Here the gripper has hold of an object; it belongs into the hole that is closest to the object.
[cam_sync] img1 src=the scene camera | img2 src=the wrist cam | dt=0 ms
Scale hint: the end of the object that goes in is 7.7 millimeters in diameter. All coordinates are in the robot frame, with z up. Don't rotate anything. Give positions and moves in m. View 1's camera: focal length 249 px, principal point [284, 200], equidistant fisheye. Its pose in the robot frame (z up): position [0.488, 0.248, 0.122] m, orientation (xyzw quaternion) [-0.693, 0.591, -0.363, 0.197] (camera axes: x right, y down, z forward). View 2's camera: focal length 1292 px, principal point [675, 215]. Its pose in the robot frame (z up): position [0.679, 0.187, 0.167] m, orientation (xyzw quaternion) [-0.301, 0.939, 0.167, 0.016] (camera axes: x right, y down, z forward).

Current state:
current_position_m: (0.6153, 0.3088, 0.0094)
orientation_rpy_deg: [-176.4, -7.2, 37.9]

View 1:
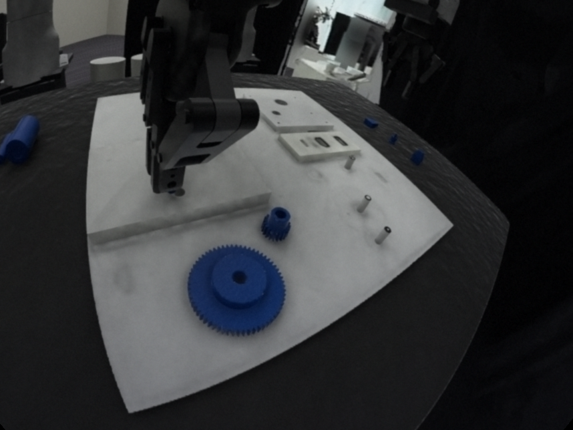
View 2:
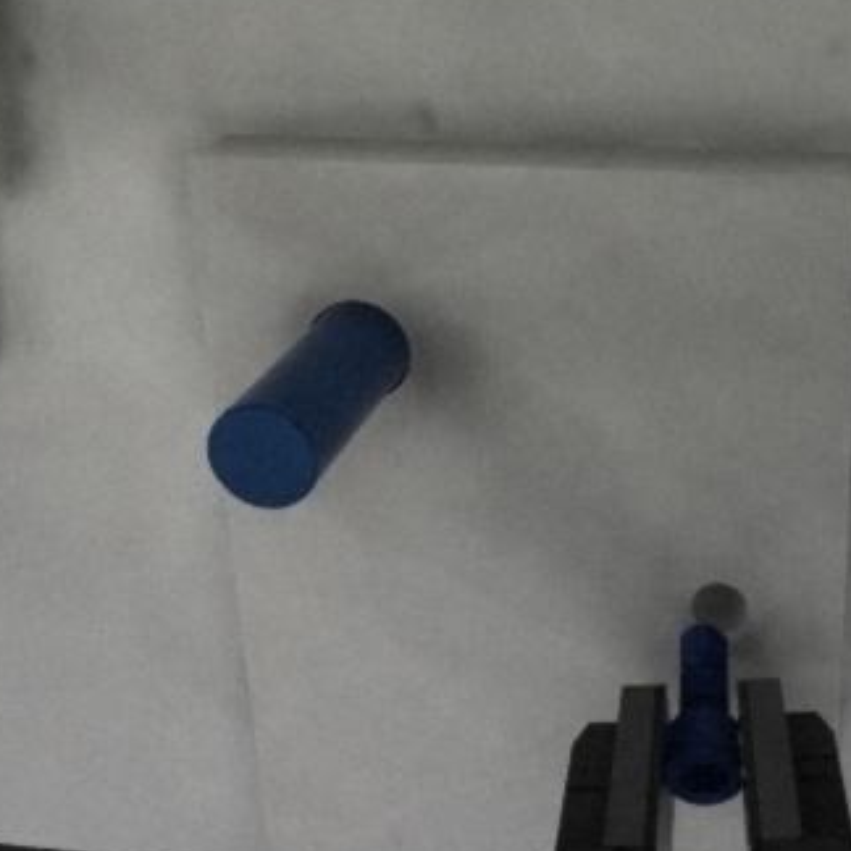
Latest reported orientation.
[-176.4, -7.2, 37.9]

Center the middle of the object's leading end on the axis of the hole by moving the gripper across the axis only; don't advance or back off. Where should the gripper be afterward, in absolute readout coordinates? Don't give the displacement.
(0.6164, 0.3030, 0.0094)
